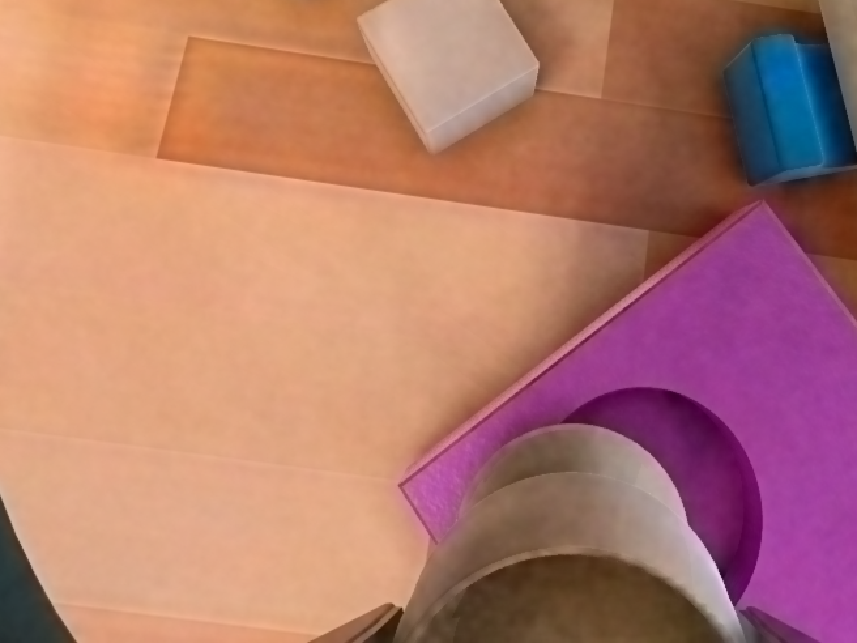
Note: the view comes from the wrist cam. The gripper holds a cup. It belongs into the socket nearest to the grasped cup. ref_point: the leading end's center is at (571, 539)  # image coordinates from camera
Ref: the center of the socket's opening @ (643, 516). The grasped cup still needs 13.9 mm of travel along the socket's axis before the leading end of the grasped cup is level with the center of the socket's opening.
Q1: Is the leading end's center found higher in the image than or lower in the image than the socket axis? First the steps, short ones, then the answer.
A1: Leading end at (571, 539), socket at (643, 516)
Gap along the axis ≈ 13.9 mm
Pushed straight in, it lands at (565, 524)
Its miss has a component of 7.1 px down in the image
Scale that way ≈ 5.77 px/mm
Offset = 7.1 / 5.77 = 1.2 mm
Answer: lower
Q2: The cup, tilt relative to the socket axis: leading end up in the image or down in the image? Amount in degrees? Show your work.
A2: Leading end at (571, 539)
30 mm back along its center line: (570, 629)
If it were straight, that would be at (588, 581)
The difference has a component of 48.7 px down in the image
At about 7.62 px/mm, that's 48.7 / 7.62 = 6.4 mm
Its tail end leans asin(6.4 / 30) = 12° that way, so its leading end points up in the image
Answer: 12° up
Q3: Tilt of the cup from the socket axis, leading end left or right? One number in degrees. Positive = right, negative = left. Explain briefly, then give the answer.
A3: Leading end at (571, 539)
30 mm back along its center line: (570, 629)
If it were straight, that would be at (588, 581)
The difference has a component of 17.4 px left
At about 6.73 px/mm, that's 17.4 / 6.73 = 2.6 mm
Its tail end leans asin(2.6 / 30) = 5° that way, so its leading end points right
Answer: 5
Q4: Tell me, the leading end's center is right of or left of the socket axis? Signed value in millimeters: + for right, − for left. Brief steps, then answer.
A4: Leading end at (571, 539), socket at (643, 516)
Gap along the axis ≈ 13.9 mm
Pushed straight in, it lands at (565, 524)
Its miss has a component of 77.9 px left
Scale that way ≈ 5.19 px/mm
Offset = 77.9 / 5.19 = 15.0 mm
Answer: -15.0
